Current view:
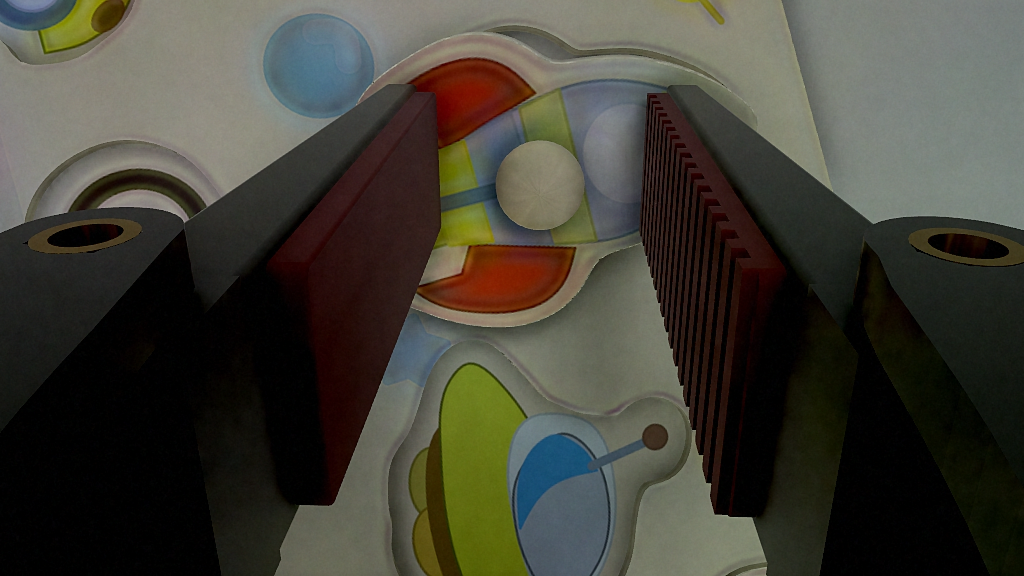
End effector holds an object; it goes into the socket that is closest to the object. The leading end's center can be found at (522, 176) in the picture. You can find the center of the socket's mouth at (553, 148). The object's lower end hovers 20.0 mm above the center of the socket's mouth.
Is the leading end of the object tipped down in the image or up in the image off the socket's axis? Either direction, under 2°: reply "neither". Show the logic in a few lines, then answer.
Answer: Leading end at (522, 176)
10 mm back along its center line: (519, 191)
If it were straight, that would be at (533, 165)
The difference has a component of 25.2 px down in the image
At about 6.73 px/mm, that's 25.2 / 6.73 = 3.7 mm
Its rear end leans asin(3.7 / 10) = 22° that way, so its leading end points up in the image
Answer: up
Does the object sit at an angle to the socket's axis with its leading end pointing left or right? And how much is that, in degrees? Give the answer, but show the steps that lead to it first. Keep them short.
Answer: Leading end at (522, 176)
10 mm back along its center line: (519, 191)
If it were straight, that would be at (533, 165)
The difference has a component of 12.3 px left
At about 6.66 px/mm, that's 12.3 / 6.66 = 1.8 mm
Its rear end leans asin(1.8 / 10) = 10° that way, so its leading end points right
Answer: right, 10°
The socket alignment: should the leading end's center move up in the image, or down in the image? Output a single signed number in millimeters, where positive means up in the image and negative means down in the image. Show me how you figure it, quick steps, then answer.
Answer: Leading end at (522, 176), socket at (553, 148)
Gap along the axis ≈ 20.0 mm
Pushed straight in, it lands at (504, 193)
Its miss has a component of 46.0 px down in the image
Scale that way ≈ 5.4 px/mm
Offset = 46.0 / 5.4 = 8.5 mm
Answer: +8.5
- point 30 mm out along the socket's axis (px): (593, 110)
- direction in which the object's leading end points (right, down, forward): [0.05, -0.35, 0.94]
